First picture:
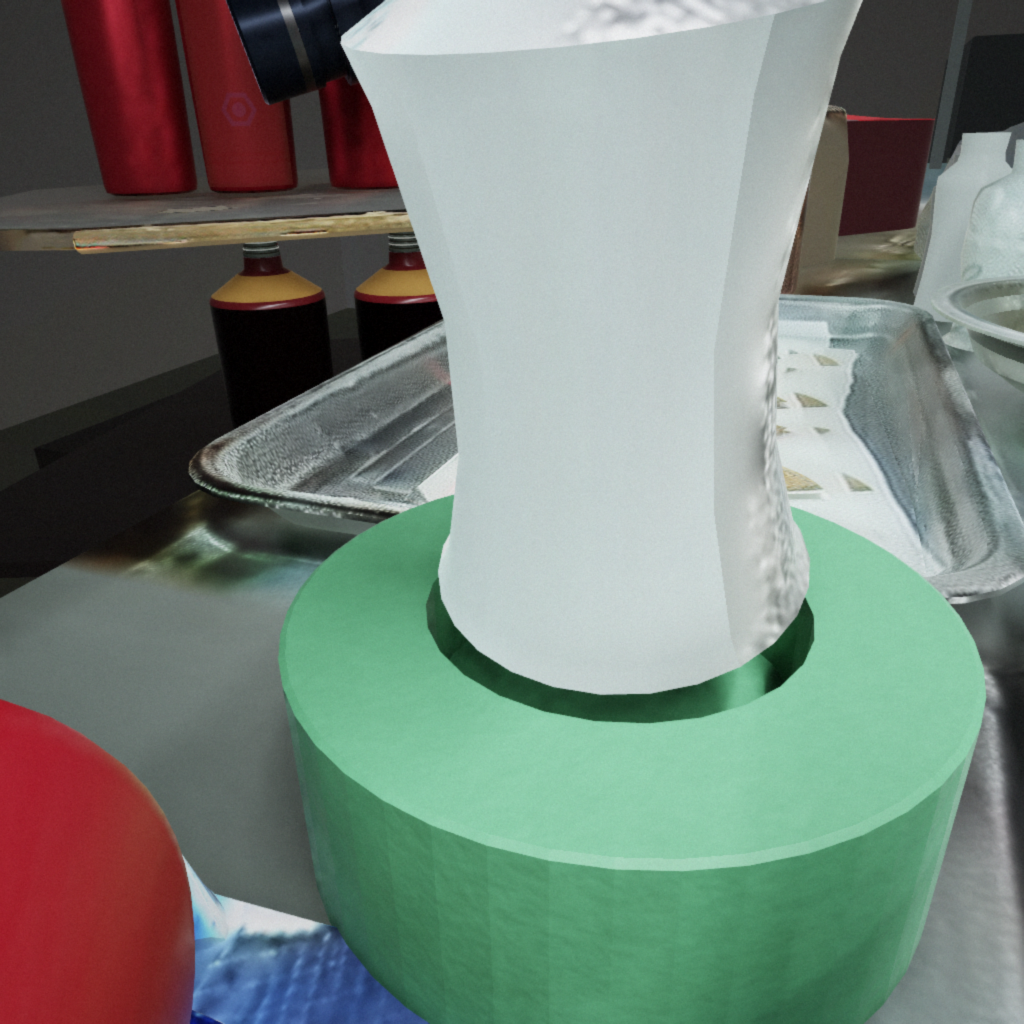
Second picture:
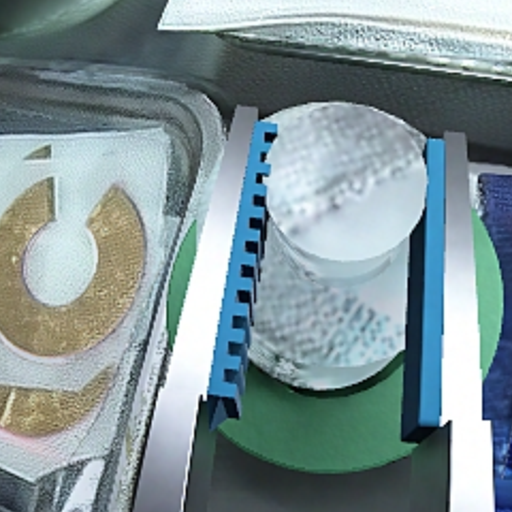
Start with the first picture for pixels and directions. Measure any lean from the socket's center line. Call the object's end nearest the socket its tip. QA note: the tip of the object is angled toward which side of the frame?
Right

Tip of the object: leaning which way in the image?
Right

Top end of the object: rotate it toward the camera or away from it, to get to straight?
Away

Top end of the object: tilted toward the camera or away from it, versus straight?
Toward

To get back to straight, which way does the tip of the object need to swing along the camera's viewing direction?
Toward the camera
